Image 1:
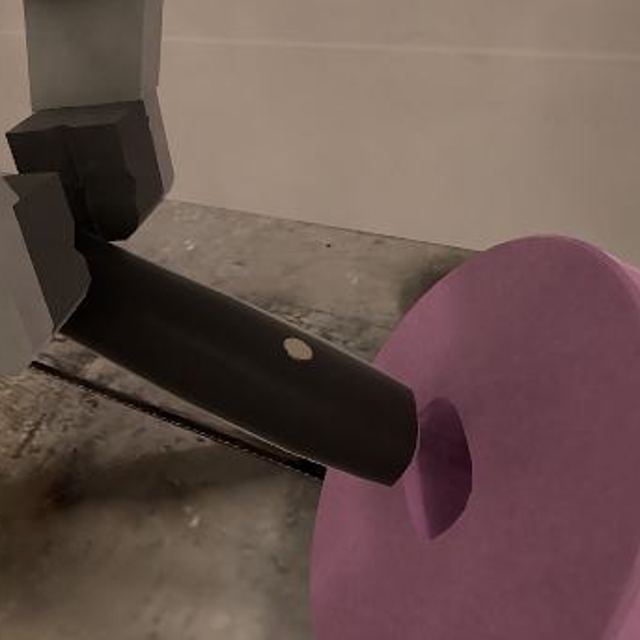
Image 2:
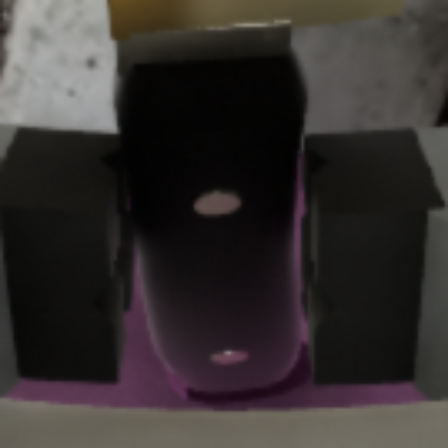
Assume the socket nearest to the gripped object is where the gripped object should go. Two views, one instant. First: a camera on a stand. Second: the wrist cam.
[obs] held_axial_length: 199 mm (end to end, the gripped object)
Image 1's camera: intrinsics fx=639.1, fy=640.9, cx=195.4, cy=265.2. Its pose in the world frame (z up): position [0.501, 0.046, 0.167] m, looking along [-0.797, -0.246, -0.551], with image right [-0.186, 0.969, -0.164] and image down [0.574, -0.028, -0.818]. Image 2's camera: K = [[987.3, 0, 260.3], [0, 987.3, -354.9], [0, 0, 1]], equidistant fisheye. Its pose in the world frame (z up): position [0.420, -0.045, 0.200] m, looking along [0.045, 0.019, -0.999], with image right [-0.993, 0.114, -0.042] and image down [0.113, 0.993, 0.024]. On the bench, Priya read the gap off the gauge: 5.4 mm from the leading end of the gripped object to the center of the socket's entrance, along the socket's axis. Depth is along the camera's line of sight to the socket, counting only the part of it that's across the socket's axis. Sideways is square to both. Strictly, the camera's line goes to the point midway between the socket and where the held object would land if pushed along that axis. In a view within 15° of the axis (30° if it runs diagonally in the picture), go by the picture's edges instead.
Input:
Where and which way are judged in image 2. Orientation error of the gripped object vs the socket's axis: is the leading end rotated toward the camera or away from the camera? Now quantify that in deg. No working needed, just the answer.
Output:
Toward, 0.3°
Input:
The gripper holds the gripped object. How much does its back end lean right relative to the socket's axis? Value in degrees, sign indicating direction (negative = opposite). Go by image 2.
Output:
8.7
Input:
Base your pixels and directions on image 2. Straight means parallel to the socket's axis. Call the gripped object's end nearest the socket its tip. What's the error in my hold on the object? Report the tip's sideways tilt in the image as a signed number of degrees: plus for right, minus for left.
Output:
-8.7°
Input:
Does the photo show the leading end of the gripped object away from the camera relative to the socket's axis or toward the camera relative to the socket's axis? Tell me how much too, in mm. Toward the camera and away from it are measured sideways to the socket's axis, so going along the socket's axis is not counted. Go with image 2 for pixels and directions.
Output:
Toward, 1.6 mm
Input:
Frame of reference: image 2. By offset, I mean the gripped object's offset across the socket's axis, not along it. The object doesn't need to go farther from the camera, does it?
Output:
Yes, it does.
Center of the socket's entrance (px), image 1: (433, 463)
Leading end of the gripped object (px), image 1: (409, 443)
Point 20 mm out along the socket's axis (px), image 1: (306, 405)
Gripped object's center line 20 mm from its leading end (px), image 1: (275, 377)
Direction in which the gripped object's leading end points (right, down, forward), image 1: [0.90, 0.44, -0.06]
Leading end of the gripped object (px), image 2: (229, 362)
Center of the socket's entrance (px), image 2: (240, 356)
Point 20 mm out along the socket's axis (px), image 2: (217, 318)
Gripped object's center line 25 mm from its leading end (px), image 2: (226, 296)
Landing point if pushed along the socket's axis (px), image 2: (234, 371)
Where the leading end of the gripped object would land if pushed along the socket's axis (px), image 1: (444, 459)
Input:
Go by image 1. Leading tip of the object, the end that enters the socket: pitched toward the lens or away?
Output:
Toward the lens
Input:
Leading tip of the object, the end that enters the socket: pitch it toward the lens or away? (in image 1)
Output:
Away
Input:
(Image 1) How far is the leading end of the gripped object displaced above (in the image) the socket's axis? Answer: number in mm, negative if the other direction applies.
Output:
1.1
